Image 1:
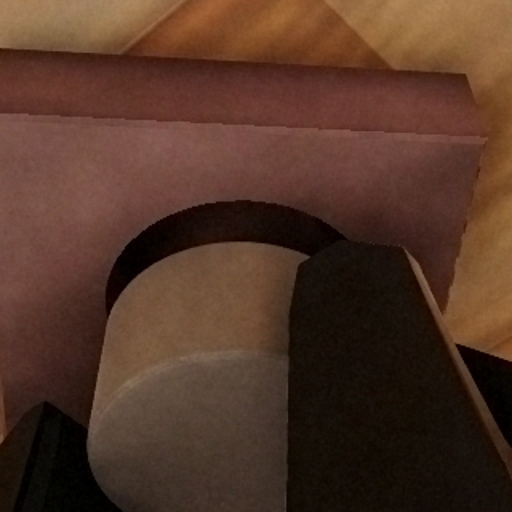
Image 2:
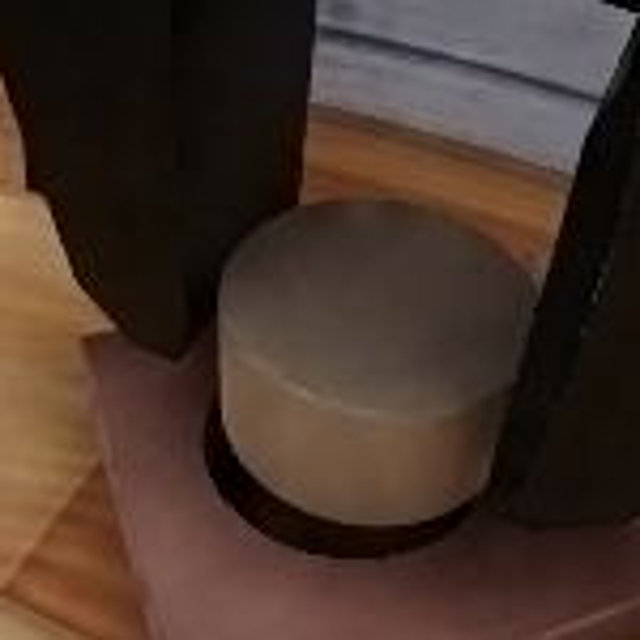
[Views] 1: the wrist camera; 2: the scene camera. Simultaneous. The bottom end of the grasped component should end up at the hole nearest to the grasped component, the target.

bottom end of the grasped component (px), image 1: [240, 340]
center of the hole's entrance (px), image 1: [239, 304]
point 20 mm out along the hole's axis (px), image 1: [240, 468]
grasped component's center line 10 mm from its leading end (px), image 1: [238, 419]
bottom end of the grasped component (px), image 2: [366, 408]
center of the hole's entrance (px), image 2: [348, 437]
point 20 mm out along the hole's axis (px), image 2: [371, 271]
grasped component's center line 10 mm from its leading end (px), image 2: [379, 329]
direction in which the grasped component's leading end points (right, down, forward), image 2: [0.00, 0.66, 0.75]
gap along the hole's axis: 0.003 m
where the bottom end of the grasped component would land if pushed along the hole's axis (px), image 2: [362, 432]
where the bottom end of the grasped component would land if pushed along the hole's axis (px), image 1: [240, 315]

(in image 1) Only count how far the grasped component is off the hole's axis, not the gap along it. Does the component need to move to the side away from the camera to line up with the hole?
No

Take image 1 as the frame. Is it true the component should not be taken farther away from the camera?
Yes

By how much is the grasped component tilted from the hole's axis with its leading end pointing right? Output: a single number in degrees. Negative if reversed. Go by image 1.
+1

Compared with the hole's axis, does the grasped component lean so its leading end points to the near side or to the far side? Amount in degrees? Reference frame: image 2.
1° to the far side

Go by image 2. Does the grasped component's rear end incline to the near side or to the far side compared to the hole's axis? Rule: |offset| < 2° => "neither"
neither
